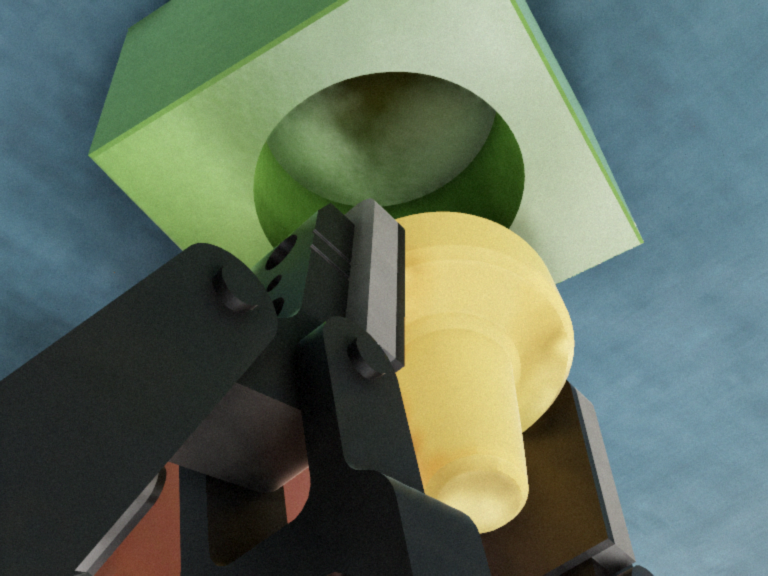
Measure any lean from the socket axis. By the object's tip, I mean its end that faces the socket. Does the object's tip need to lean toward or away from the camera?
It needs to lean toward the camera.
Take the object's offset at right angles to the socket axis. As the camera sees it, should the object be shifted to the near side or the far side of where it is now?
the near side
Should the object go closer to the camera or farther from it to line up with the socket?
Closer
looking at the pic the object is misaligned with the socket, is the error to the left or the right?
to the right
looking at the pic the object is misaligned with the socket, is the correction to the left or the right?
to the left
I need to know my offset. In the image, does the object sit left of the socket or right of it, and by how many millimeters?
Right of it, 4.4 mm
